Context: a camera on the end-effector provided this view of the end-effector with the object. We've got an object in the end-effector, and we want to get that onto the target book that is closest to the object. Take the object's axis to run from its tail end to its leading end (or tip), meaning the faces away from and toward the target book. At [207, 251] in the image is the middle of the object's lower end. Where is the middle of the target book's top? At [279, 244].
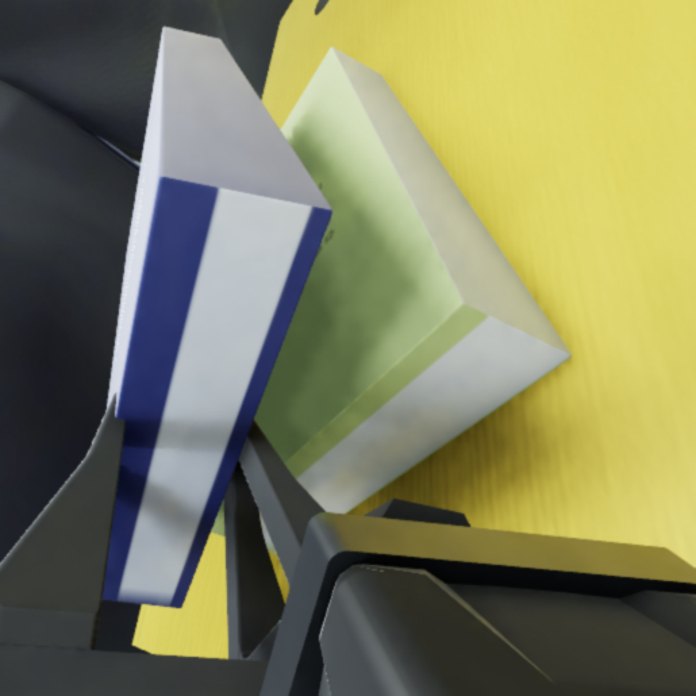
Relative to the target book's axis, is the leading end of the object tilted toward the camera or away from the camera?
toward

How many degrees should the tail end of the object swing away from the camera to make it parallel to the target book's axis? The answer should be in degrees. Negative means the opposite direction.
-3

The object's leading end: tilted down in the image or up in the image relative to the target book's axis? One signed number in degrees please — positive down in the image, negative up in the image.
-14

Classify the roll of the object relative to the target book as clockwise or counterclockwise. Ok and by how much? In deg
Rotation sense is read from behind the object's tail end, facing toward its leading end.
counterclockwise, 8 degrees

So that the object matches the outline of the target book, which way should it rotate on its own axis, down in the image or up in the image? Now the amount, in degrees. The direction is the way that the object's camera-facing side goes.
down, 8 degrees

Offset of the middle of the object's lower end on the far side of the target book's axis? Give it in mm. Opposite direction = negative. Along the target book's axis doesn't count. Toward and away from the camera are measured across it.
-31.6

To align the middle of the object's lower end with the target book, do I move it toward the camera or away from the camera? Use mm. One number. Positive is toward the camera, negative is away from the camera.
-31.6

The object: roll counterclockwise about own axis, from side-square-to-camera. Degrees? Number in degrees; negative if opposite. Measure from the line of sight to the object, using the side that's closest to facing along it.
-27
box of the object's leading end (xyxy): [172, 38, 340, 608]
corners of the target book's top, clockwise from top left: [331, 45], [466, 302], [206, 531], [220, 225]
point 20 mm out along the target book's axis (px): [248, 229]
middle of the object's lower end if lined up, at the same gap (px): [210, 212]
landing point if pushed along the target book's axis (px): [284, 285]
